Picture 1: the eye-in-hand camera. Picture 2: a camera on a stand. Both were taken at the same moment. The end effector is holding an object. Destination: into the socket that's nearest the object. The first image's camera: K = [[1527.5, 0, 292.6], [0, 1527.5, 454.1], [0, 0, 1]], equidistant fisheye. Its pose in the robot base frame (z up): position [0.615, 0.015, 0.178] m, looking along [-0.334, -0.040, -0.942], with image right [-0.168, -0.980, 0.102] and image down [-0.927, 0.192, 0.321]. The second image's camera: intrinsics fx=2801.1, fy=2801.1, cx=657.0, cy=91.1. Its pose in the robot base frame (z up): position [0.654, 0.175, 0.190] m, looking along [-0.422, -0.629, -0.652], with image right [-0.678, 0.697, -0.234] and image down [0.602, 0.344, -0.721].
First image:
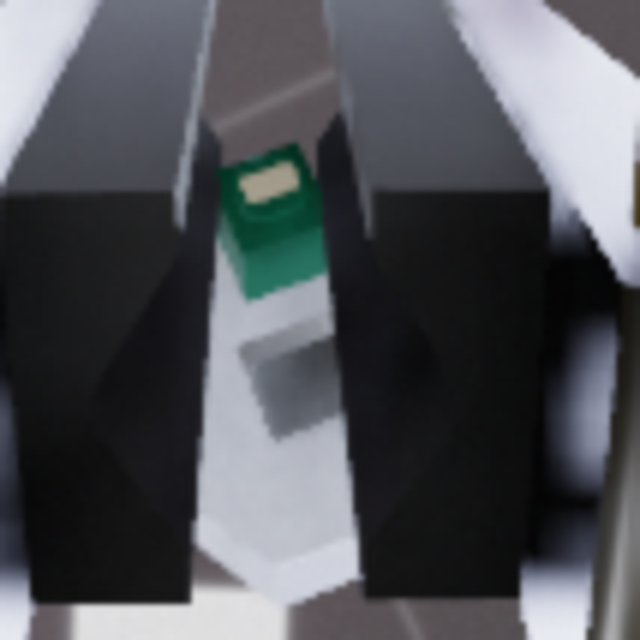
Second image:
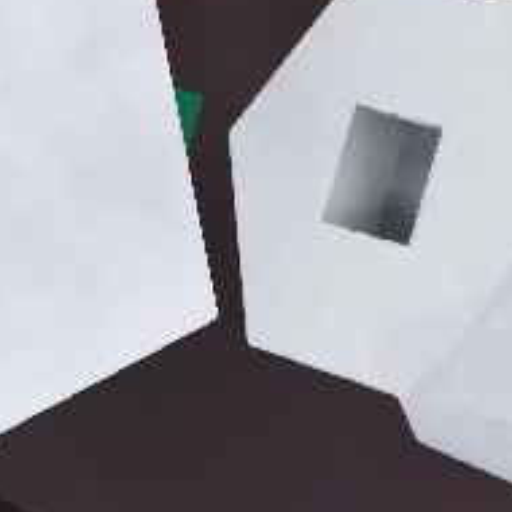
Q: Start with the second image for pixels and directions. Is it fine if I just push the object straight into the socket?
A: Not yet. Move the object 2.2 mm toward the top of the picture and 1.8 mm to the far side. Then guide it straight in.
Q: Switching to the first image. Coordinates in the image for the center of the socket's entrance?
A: (304, 374)
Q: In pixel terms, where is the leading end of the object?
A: (271, 248)
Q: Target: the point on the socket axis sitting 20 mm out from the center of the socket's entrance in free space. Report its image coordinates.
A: (302, 298)
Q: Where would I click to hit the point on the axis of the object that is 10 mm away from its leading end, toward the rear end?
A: (270, 193)
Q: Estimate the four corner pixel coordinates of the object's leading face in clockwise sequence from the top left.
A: (212, 226), (297, 195), (332, 271), (245, 303)
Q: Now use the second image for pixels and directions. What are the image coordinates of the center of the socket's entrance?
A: (381, 174)
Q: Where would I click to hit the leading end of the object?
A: (158, 135)
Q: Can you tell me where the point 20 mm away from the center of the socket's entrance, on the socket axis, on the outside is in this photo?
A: (219, 125)
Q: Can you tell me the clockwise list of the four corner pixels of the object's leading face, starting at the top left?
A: (140, 80), (203, 96), (175, 192), (114, 174)
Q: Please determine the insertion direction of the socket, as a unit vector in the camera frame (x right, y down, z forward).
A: [0.59, 0.23, 0.78]
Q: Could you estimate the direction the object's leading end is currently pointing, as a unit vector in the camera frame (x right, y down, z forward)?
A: [0.61, 0.22, 0.76]
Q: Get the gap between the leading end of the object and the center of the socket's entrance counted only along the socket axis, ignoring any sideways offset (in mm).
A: 27.7
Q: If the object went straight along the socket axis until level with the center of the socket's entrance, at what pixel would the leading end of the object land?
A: (388, 202)
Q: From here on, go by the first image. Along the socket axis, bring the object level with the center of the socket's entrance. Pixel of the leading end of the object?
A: (280, 361)
